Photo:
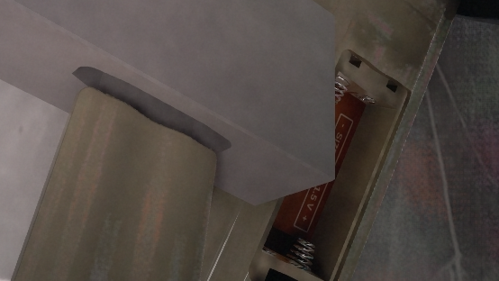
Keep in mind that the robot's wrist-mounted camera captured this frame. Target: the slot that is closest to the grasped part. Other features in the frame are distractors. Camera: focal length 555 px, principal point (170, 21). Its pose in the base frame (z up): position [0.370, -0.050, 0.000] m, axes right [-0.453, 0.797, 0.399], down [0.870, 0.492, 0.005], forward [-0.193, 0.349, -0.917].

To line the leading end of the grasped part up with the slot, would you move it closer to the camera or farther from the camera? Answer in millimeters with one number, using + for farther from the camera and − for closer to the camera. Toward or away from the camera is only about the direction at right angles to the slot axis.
-0.3
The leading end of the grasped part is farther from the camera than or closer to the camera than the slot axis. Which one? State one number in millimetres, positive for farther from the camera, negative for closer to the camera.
0.3
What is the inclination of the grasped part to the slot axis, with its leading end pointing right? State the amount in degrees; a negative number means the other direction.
0
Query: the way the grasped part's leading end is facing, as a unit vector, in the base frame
[-0.85, 0.00, -0.52]
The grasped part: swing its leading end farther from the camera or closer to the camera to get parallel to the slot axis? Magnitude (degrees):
Closer, 1°
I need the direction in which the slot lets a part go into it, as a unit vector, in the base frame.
[-0.86, 0.00, -0.51]
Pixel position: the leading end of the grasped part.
(153, 114)
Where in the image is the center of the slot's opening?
(156, 111)
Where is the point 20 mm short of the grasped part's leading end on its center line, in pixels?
(121, 249)
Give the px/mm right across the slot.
6.7
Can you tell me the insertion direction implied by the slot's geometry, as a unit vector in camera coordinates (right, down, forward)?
[0.19, -0.75, 0.63]
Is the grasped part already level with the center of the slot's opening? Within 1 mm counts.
Yes
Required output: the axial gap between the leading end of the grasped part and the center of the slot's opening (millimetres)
0.5 mm
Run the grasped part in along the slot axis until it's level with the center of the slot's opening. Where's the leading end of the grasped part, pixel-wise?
(154, 112)
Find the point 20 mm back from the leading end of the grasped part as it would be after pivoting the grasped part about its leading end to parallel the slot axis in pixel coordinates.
(121, 249)
